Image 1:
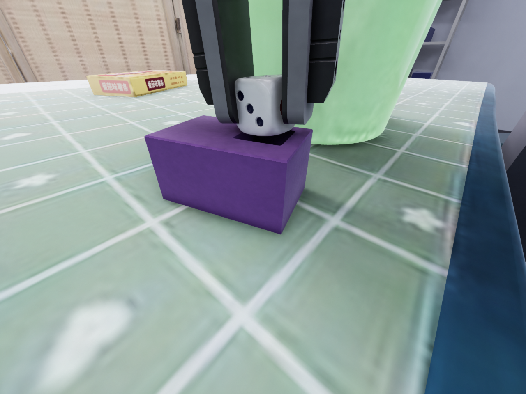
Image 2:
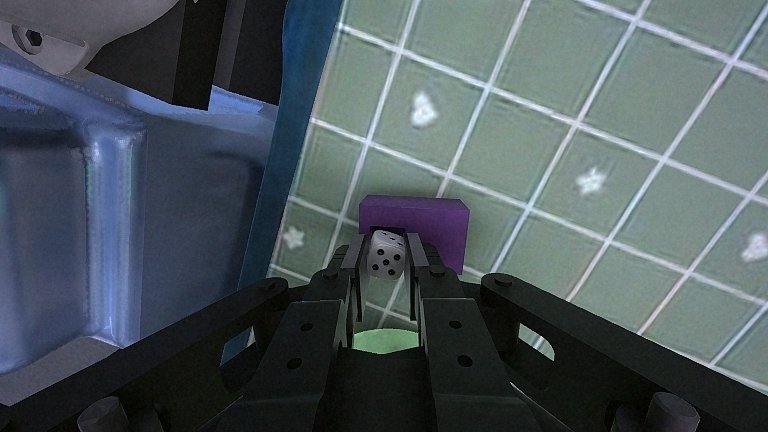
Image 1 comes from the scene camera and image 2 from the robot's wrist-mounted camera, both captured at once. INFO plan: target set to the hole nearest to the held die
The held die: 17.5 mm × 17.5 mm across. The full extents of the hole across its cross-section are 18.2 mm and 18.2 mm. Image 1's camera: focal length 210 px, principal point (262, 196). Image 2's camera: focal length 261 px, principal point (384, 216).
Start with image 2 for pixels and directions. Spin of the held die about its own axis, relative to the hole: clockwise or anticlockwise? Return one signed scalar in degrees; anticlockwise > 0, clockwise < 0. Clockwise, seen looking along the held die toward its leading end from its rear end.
-16

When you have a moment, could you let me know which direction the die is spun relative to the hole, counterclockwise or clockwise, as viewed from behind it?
Clockwise

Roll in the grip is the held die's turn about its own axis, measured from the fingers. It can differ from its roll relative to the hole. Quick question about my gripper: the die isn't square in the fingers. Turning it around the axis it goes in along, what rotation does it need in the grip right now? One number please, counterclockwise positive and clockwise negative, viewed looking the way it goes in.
20°

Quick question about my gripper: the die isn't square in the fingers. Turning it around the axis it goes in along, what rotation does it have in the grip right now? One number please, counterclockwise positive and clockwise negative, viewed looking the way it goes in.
-20°

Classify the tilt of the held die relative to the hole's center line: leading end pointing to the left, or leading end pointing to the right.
left
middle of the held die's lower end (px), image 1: (267, 129)
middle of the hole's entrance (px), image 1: (265, 134)
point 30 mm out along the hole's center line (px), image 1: (268, 32)
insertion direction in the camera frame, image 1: [-0.01, 0.83, 0.56]
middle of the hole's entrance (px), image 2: (386, 243)
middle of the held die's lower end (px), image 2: (386, 247)
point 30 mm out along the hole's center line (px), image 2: (380, 271)
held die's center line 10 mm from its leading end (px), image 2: (386, 255)
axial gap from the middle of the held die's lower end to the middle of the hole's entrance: 1.2 mm
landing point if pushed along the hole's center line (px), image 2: (386, 246)
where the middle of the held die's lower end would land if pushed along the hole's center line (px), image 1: (267, 133)

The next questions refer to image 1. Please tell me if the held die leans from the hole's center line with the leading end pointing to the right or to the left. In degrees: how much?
right, 5°

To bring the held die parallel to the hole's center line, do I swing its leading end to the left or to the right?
left
